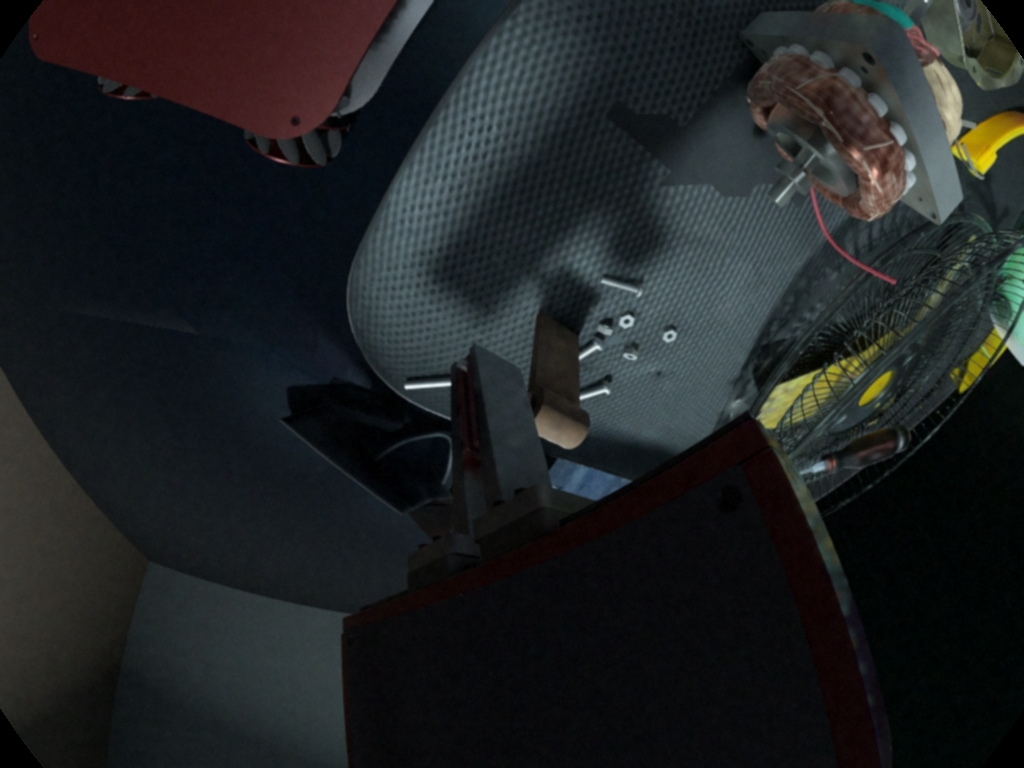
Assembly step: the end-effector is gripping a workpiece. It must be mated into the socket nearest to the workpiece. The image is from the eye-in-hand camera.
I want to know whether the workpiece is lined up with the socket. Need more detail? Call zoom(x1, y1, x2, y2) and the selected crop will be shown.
zoom(460, 360, 560, 460)
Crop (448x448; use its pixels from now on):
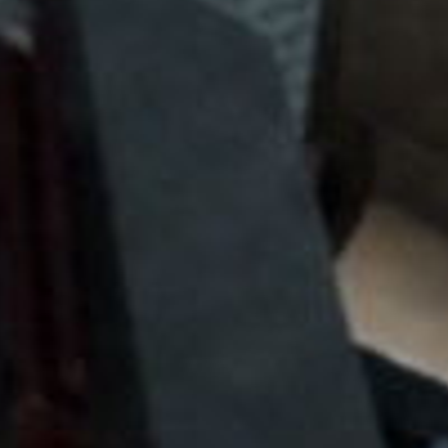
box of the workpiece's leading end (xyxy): [271, 151, 330, 227]
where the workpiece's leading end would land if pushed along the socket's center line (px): [305, 191]
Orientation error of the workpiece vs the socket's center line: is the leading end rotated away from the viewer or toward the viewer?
away
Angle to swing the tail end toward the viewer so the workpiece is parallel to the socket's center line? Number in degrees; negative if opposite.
-4
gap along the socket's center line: 1 mm
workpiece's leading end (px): [300, 189]
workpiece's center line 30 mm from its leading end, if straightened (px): [31, 50]
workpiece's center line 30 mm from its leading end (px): [48, 37]
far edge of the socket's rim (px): [285, 191]
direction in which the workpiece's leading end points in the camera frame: [0.73, 0.45, 0.51]
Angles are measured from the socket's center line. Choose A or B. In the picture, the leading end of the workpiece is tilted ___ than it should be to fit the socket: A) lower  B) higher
A
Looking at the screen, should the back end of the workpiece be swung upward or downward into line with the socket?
downward
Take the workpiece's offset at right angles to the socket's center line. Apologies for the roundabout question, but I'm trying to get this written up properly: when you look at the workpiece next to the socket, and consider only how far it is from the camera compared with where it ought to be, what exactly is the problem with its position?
It's too far from the camera
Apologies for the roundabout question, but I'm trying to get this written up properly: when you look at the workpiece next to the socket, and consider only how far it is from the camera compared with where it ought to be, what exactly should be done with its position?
Move it closer to the camera
